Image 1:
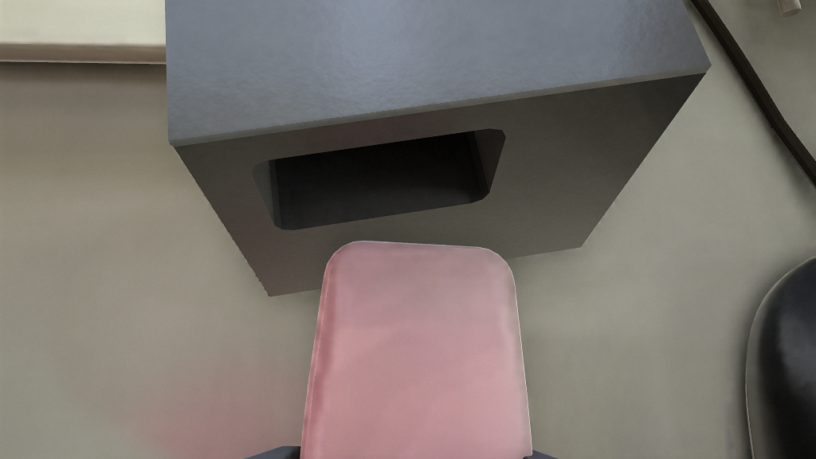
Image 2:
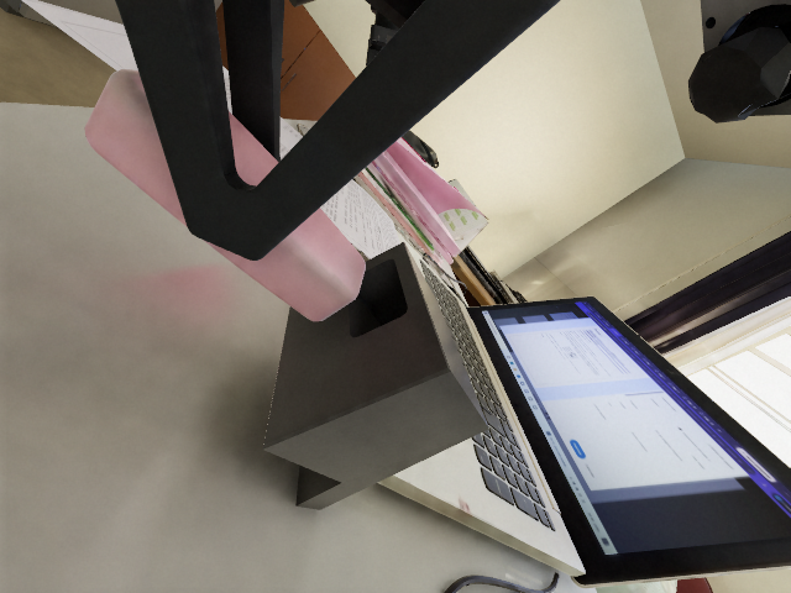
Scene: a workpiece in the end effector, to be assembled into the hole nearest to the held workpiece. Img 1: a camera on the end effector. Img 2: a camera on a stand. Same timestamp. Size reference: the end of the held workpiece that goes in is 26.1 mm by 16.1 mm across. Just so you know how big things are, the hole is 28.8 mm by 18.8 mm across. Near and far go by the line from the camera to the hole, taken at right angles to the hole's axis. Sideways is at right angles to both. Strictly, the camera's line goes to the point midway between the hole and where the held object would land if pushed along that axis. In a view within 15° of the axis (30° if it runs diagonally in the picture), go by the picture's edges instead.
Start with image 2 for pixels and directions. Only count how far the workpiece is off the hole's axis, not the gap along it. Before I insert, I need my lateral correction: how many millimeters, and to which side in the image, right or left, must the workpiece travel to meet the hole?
6.6 mm, right

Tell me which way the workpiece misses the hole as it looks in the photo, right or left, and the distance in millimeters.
Left, 6.6 millimeters

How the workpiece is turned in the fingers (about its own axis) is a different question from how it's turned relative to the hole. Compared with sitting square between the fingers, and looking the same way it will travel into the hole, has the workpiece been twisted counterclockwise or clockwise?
clockwise

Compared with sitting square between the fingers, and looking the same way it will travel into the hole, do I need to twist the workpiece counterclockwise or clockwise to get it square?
counterclockwise

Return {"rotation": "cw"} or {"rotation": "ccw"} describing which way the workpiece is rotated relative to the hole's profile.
{"rotation": "cw"}

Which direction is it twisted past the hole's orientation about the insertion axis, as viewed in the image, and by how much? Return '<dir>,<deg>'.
clockwise,7.1

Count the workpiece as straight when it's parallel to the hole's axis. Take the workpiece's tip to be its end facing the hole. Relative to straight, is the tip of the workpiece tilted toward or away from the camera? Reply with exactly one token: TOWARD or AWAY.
TOWARD

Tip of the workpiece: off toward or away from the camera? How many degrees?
Toward, 13.2°

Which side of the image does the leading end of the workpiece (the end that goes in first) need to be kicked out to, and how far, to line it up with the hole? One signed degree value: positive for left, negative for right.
6.6°

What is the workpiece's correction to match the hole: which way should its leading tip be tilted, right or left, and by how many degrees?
Left, 6.6 degrees
